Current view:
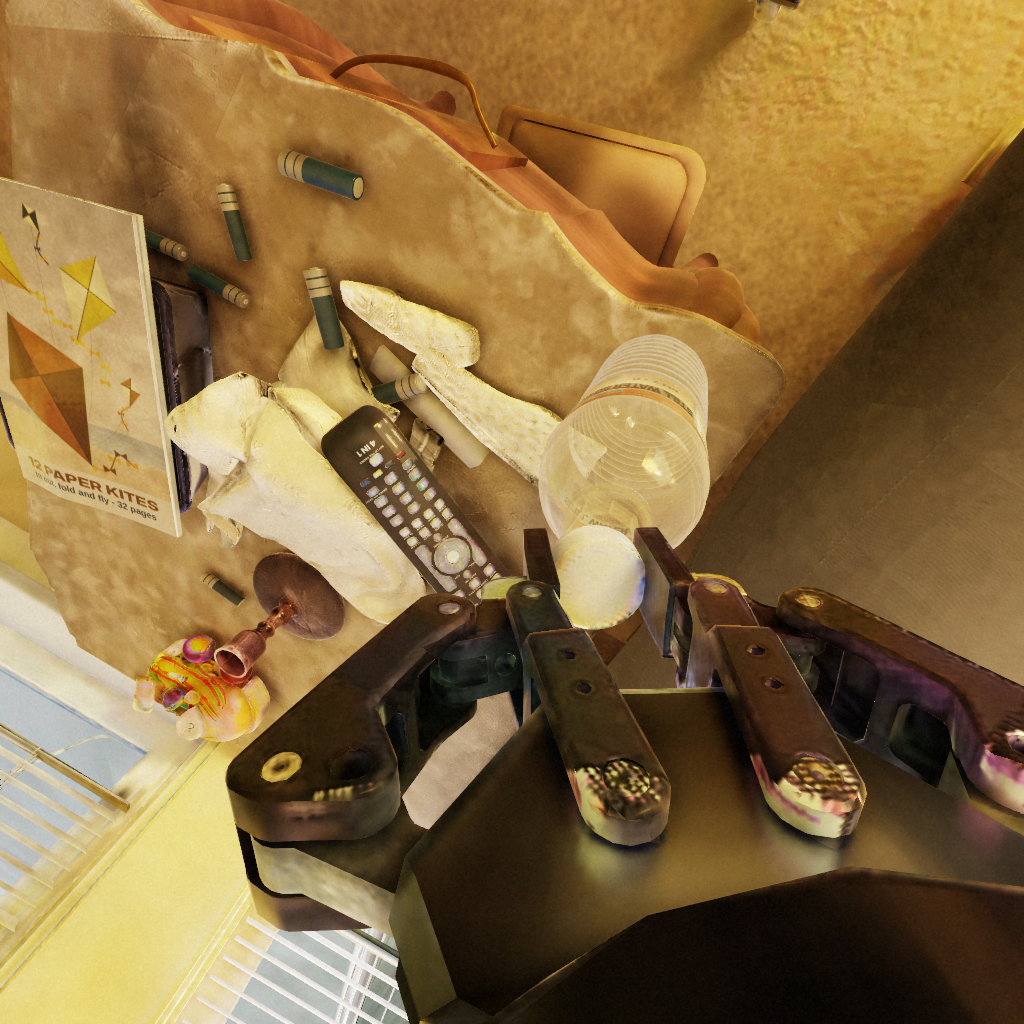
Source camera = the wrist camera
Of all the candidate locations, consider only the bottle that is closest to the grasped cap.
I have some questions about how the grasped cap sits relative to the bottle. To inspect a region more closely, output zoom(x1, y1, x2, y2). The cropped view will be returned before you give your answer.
zoom(500, 490, 680, 670)
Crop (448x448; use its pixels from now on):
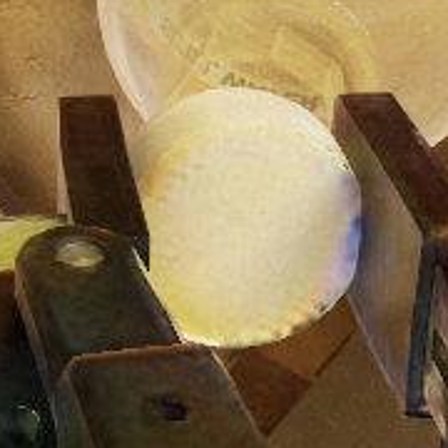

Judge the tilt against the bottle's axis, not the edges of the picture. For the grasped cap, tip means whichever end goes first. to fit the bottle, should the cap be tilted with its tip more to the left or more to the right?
right

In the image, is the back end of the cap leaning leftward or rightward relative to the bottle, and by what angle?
Rightward, 17.2°

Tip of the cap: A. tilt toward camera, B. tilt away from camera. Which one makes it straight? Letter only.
A

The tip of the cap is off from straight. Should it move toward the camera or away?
toward
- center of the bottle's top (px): (252, 128)
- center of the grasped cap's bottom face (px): (227, 200)
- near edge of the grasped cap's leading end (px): (256, 88)
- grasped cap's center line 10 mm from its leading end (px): (243, 239)
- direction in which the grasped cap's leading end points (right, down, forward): [-0.04, -0.34, 0.94]
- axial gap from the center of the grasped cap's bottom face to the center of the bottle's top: 17.1 mm
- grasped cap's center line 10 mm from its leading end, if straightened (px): (212, 248)
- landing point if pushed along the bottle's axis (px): (251, 129)
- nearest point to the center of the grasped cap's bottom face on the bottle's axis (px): (229, 200)
